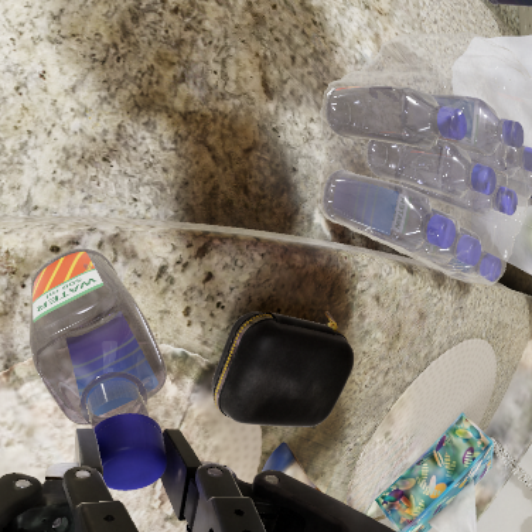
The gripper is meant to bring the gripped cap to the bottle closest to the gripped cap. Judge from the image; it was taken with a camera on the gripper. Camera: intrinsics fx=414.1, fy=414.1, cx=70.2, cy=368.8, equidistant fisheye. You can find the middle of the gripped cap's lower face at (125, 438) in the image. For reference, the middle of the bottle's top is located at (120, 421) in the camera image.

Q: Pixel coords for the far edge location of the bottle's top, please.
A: (127, 442)

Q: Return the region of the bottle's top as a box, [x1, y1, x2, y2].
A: [91, 397, 149, 444]

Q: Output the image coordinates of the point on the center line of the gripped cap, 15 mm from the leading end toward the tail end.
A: (129, 466)

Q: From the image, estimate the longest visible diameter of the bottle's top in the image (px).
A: 59 px

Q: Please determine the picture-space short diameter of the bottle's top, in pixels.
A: 45 px

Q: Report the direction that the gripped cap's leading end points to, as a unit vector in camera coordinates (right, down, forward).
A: [-0.01, -0.63, 0.77]

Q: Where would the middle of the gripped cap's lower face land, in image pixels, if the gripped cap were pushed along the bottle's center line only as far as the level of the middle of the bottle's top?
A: (122, 426)

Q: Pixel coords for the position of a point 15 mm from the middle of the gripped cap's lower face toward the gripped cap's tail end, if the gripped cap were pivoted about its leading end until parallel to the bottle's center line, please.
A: (133, 462)

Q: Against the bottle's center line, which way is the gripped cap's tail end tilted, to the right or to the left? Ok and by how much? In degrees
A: Left, 8 degrees

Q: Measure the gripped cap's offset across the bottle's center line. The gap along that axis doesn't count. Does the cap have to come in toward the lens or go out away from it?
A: in

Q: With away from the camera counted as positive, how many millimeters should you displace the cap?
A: -2.9 mm

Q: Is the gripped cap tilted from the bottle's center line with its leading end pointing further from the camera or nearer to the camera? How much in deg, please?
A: Nearer, 6 degrees

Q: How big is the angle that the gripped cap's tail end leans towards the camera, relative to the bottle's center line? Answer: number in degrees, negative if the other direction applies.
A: -6

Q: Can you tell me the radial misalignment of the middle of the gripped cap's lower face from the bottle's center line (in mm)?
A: 2.9 mm
